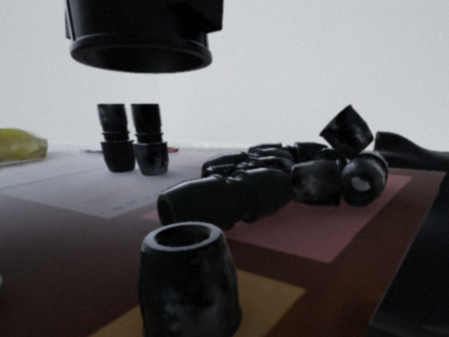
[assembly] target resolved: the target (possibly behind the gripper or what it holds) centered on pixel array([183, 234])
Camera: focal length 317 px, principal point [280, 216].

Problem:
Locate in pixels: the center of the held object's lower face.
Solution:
[146, 61]

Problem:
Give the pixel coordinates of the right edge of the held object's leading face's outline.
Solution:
[212, 63]

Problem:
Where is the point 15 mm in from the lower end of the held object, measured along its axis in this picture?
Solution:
[140, 14]

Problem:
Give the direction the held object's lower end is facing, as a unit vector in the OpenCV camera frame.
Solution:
[0.04, 0.97, 0.25]

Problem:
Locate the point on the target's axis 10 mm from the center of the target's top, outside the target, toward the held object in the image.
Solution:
[181, 213]

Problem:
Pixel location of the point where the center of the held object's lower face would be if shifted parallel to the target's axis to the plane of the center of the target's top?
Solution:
[170, 236]

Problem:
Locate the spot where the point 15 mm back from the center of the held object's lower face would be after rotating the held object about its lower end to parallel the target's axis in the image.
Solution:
[140, 13]

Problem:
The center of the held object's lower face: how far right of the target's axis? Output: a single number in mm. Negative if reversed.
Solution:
-5.4

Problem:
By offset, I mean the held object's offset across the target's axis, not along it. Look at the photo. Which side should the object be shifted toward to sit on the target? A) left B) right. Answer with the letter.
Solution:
B

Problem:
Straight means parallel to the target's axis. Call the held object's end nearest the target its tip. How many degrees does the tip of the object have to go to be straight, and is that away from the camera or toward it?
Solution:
6.0°, away from the camera

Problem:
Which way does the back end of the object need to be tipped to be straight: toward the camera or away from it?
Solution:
The back end needs to be tipped toward the camera.
